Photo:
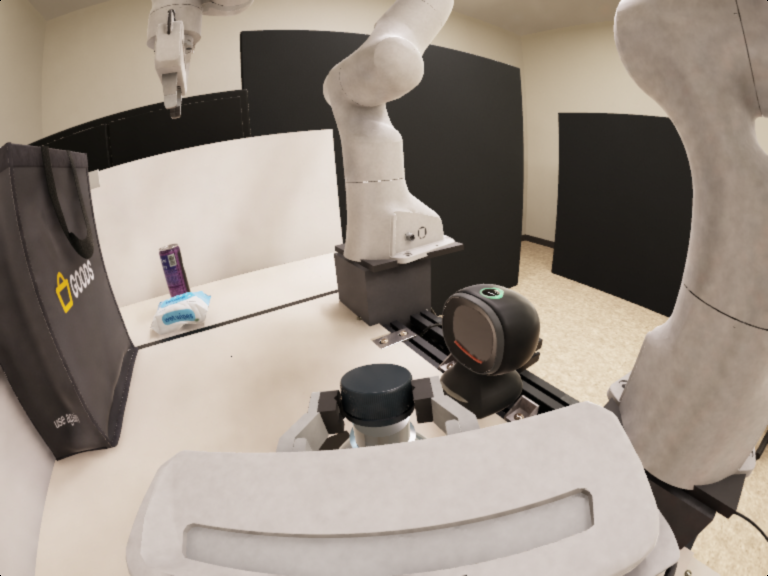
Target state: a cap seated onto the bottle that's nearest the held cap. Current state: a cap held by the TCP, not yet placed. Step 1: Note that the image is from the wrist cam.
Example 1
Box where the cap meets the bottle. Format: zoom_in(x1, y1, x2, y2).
zoom_in(330, 370, 440, 480)
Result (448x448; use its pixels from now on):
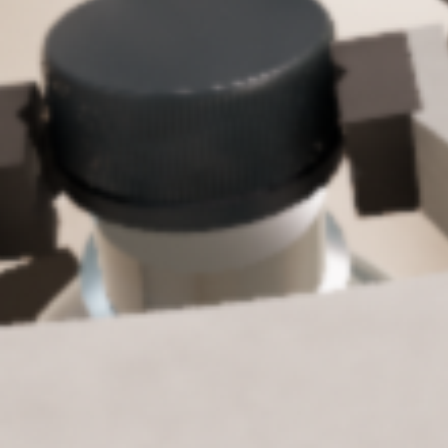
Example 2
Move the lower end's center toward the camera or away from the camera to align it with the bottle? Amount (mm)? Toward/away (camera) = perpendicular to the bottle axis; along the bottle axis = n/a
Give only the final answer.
away, 0.3 mm
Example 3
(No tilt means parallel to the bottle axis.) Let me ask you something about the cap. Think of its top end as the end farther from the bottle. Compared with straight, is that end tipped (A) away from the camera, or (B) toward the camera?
A
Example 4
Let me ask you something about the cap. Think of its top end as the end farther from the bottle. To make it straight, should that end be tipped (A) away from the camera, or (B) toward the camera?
B
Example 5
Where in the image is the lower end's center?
(199, 153)
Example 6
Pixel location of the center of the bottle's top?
(205, 185)
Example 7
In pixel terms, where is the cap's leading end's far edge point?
(193, 88)
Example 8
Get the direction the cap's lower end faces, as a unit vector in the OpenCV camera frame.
[0.09, 0.98, 0.16]
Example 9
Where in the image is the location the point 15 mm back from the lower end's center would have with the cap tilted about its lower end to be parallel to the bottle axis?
(191, 69)
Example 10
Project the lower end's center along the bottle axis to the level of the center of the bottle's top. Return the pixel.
(203, 186)
